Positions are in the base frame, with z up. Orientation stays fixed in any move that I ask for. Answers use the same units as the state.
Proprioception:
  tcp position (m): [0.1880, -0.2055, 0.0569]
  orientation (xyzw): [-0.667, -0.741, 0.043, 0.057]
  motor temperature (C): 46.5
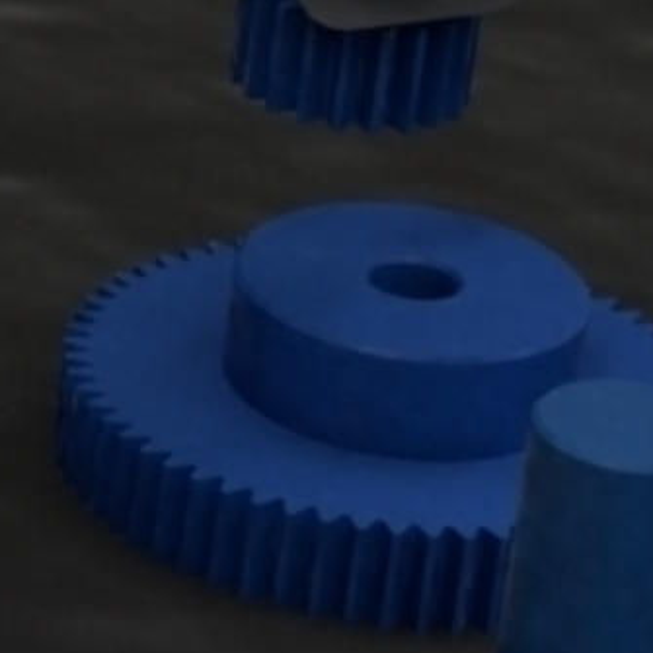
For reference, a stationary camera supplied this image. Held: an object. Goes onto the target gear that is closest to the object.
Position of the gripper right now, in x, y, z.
[0.1880, -0.2055, 0.0569]
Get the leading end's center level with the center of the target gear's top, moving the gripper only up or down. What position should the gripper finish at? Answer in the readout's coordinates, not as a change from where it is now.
[0.1880, -0.2055, 0.0400]
